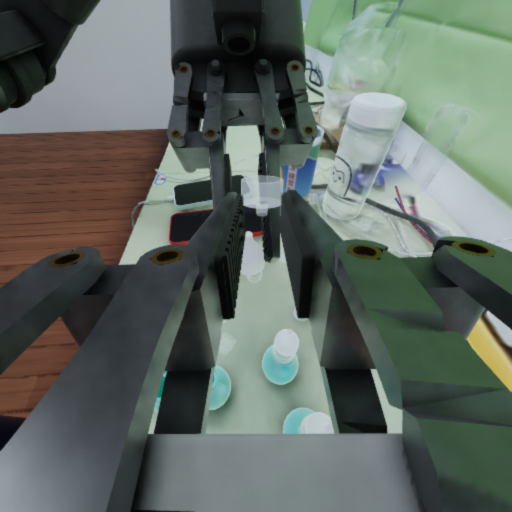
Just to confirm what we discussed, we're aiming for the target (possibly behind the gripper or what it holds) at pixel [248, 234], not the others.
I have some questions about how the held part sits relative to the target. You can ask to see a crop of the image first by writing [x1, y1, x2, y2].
[200, 160, 300, 260]
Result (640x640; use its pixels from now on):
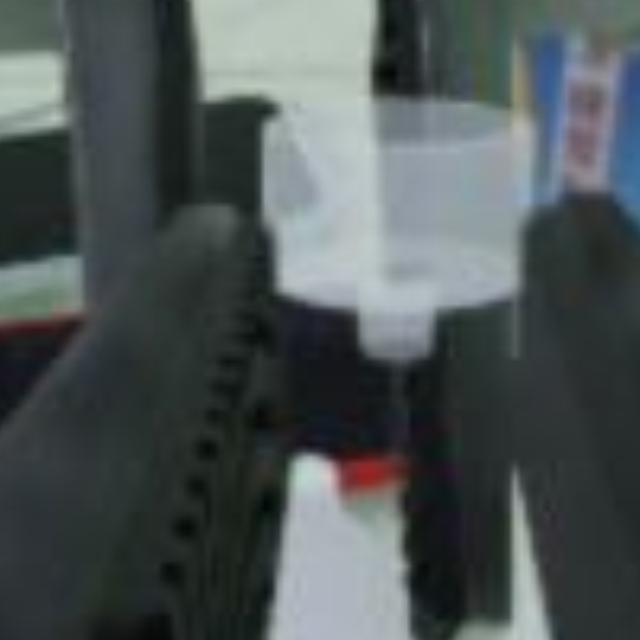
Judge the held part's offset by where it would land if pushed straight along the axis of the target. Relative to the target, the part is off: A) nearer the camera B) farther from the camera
A
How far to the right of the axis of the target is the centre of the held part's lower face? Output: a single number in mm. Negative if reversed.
+7.1
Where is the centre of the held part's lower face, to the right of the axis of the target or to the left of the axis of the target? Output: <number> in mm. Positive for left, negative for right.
-7.1
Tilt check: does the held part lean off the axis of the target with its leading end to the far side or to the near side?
Near side
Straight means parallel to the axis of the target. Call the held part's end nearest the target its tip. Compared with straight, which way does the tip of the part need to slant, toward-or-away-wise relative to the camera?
Away from the camera
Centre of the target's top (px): [309, 474]
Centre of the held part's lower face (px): [396, 349]
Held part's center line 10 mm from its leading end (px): [397, 219]
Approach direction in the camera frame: [0.00, 0.64, 0.77]
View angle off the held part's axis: 71°
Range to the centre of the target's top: 12.4 cm
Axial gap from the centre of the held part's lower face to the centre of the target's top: 15.2 mm
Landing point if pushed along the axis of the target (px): [393, 488]
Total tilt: 21°
